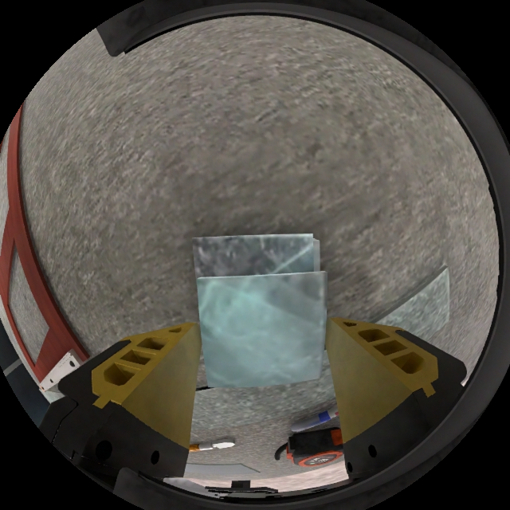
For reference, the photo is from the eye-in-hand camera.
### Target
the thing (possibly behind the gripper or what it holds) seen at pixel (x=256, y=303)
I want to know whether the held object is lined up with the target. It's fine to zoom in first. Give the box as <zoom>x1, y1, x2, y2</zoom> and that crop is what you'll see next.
<zoom>140, 190, 400, 450</zoom>
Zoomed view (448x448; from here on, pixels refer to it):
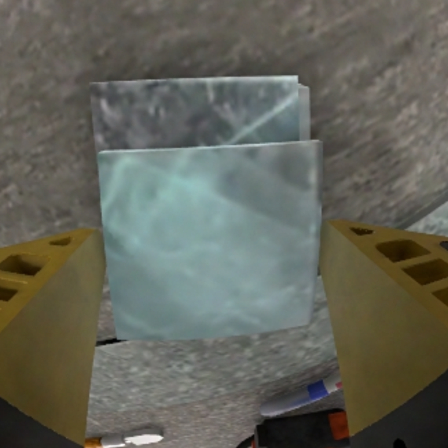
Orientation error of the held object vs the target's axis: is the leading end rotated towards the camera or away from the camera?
Away
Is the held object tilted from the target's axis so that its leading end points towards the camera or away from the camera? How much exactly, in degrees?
Away, 10°
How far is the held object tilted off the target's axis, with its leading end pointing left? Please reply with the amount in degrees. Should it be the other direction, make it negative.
1
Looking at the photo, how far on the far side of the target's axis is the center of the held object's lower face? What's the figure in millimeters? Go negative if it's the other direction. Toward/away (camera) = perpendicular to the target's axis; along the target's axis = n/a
15.0
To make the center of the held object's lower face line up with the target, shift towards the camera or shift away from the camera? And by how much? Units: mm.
Towards, 15.0 mm
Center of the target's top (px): [200, 196]
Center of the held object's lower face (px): [211, 250]
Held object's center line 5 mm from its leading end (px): [212, 256]
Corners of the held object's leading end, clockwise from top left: [100, 148], [316, 140], [306, 322], [120, 328]
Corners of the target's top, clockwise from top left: [87, 82], [306, 73], [294, 280], [116, 284]
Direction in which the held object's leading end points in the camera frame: [0.02, 0.00, 1.00]
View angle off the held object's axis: 24°
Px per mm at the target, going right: 3.2
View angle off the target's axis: 25°
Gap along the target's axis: 8.3 mm
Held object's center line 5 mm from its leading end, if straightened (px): [212, 259]
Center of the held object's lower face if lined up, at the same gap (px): [199, 207]
